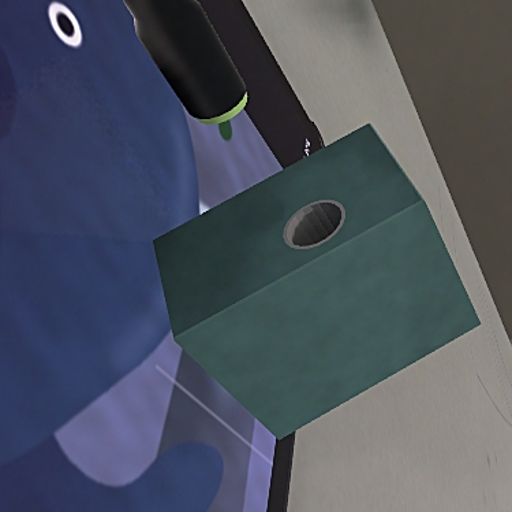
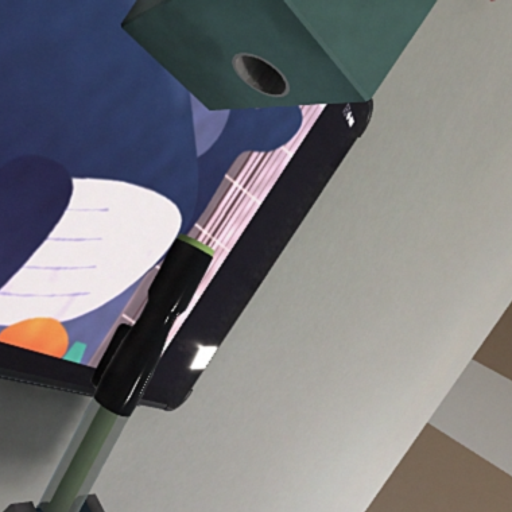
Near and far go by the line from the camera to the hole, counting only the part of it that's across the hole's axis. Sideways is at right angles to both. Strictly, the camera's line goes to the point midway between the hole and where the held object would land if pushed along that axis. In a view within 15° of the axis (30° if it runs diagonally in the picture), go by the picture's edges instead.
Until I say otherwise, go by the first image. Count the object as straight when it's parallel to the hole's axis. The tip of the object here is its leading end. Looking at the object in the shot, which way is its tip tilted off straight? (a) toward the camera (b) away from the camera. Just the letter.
b
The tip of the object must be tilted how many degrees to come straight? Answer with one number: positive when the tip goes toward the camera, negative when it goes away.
+5.9°
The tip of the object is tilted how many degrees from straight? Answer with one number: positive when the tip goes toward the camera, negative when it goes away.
-5.9°
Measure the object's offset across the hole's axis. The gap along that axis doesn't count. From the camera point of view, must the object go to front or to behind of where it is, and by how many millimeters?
To behind, 10.3 mm
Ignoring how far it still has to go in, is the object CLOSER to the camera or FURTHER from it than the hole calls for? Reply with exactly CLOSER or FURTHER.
CLOSER
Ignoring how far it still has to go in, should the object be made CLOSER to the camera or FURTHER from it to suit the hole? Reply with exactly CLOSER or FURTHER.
FURTHER
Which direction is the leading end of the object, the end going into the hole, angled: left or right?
left
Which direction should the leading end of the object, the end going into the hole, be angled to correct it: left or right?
right
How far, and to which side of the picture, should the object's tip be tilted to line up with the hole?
2.0° to the right
